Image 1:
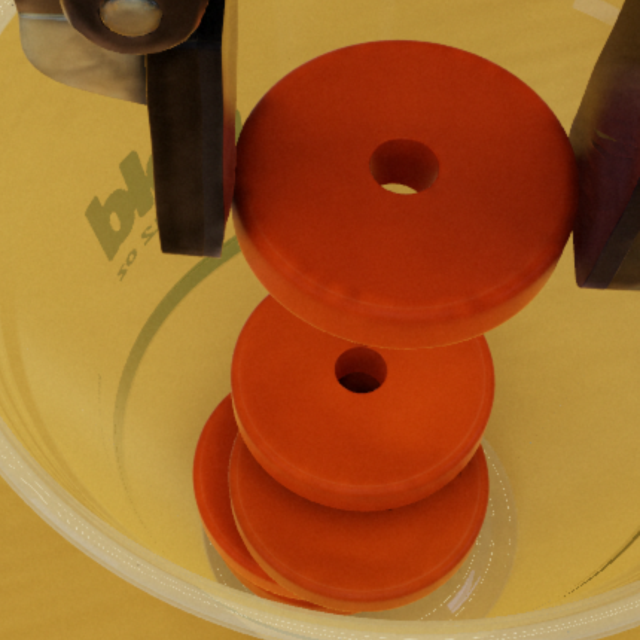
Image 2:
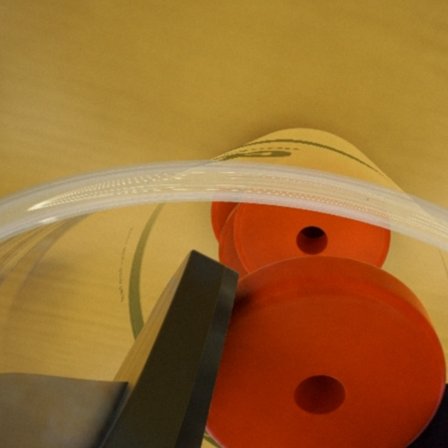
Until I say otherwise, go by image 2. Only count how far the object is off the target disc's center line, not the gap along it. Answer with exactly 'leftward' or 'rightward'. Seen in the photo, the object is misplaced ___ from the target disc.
rightward

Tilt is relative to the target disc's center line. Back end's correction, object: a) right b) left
b

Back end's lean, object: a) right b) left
a

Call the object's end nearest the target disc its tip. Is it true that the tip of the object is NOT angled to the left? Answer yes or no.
no
